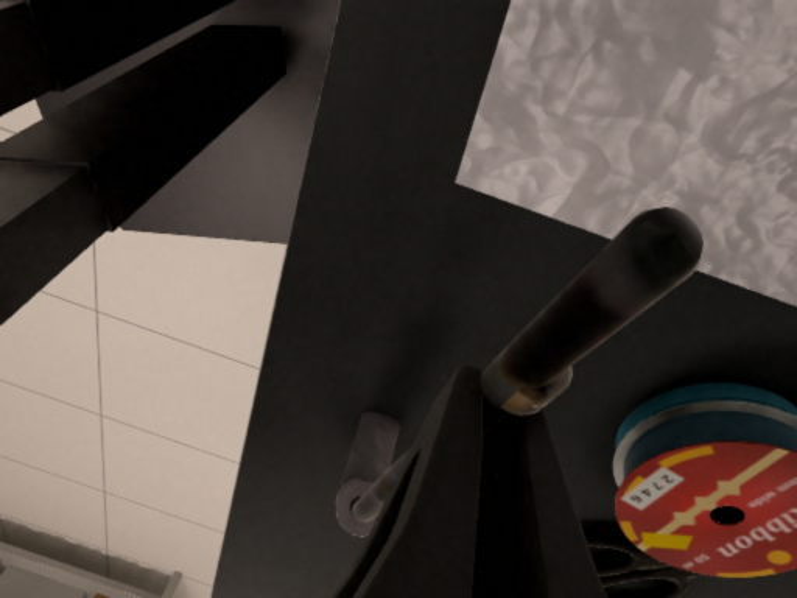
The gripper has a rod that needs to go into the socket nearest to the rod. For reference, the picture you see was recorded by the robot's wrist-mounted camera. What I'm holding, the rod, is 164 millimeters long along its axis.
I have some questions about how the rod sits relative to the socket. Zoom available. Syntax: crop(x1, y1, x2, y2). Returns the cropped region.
crop(300, 420, 460, 580)
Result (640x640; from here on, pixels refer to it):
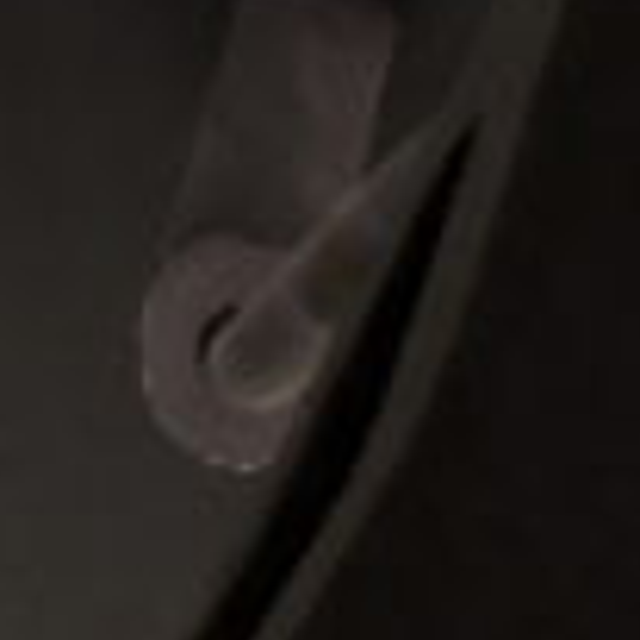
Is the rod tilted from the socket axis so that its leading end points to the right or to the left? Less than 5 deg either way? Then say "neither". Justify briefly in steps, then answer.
Leading end at (248, 370)
30 mm back along its center line: (325, 299)
If it were straight, that would be at (267, 403)
The difference has a component of 57.3 px to the right
At about 13.98 px/mm, that's 57.3 / 13.98 = 4.1 mm
Its rear end leans asin(4.1 / 30) = 8° that way, so its leading end points to the left
So: left
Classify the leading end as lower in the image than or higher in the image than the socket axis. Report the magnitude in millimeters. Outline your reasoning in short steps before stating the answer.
Leading end at (248, 370), socket at (248, 354)
Gap along the axis ≈ 10.3 mm
Pushed straight in, it lands at (243, 360)
Its miss has a component of 6.1 px toward the bottom of the picture
Scale that way ≈ 12.27 px/mm
Offset = 6.1 / 12.27 = 0.5 mm
So: lower, 0.5 mm
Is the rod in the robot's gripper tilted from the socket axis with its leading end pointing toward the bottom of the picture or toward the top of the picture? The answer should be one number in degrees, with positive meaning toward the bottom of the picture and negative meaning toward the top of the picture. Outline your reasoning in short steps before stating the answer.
Leading end at (248, 370)
30 mm back along its center line: (325, 299)
If it were straight, that would be at (267, 403)
The difference has a component of 101.8 px toward the top of the picture
At about 14.94 px/mm, that's 101.8 / 14.94 = 6.8 mm
Its rear end leans asin(6.8 / 30) = 13° that way, so its leading end points toward the bottom of the picture
So: 13
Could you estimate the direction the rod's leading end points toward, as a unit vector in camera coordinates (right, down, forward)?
[-0.23, 0.47, 0.85]
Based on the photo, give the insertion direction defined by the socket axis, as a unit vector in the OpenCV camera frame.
[-0.10, 0.26, 0.96]
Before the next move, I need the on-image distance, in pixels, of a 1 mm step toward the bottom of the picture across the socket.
12.3
